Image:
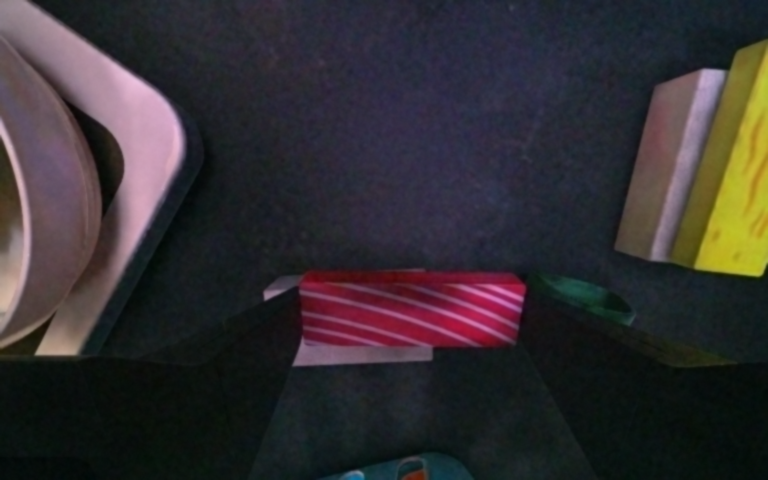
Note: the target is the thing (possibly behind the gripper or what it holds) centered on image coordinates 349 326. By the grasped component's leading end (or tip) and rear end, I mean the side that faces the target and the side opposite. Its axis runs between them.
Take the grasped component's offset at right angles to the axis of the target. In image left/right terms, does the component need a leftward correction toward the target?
Yes
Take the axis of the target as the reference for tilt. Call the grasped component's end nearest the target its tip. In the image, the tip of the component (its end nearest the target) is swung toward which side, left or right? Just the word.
left
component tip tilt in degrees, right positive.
-2
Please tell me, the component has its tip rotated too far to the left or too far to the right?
Too far to the left.
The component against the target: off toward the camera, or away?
toward the camera
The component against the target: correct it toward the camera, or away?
away
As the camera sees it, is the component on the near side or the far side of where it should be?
the near side
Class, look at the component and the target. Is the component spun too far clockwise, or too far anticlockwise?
clockwise
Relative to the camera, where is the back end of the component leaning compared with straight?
Away from the camera
